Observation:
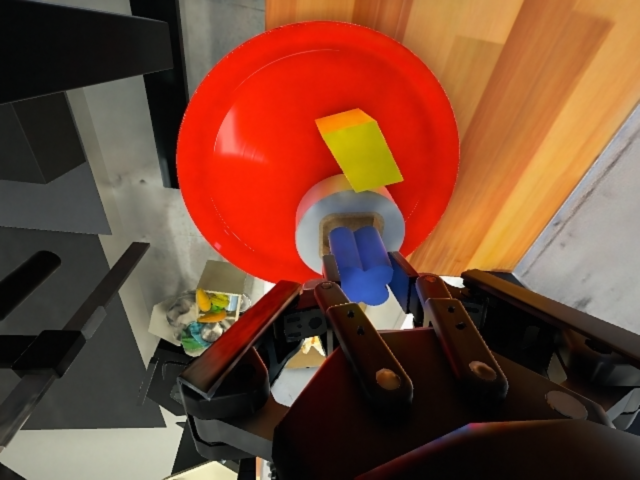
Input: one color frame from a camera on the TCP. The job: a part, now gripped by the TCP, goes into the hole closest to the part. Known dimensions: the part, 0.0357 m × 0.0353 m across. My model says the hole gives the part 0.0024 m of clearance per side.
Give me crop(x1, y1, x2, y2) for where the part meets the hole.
crop(300, 180, 410, 290)
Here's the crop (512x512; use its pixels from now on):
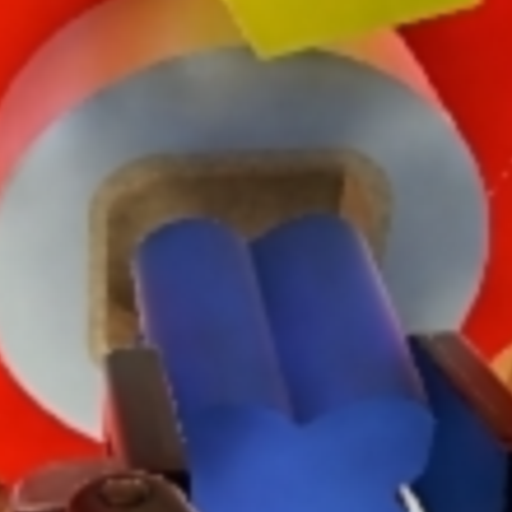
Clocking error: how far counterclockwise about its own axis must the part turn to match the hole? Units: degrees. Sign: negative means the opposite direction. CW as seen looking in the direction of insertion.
0
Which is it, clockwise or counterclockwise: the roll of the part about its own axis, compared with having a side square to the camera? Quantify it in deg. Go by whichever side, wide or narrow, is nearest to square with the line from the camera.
Clockwise, 16°
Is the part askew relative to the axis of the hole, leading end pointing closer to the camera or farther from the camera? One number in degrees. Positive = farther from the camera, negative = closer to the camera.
-1
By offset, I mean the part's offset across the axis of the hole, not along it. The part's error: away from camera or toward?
Away from the camera.
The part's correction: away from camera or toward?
Toward the camera.
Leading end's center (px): [244, 310]
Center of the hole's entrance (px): [235, 278]
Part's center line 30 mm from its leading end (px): [279, 448]
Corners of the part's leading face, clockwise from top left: [133, 217], [374, 210], [343, 391], [127, 399]
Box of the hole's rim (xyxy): [103, 163, 382, 381]
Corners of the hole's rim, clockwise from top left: [108, 169], [382, 163], [345, 374], [103, 381]
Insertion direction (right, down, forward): [-0.07, -0.59, 0.80]
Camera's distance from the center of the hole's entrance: 19.7 cm
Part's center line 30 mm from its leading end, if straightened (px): [280, 446]
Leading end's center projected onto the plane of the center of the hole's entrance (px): [241, 296]
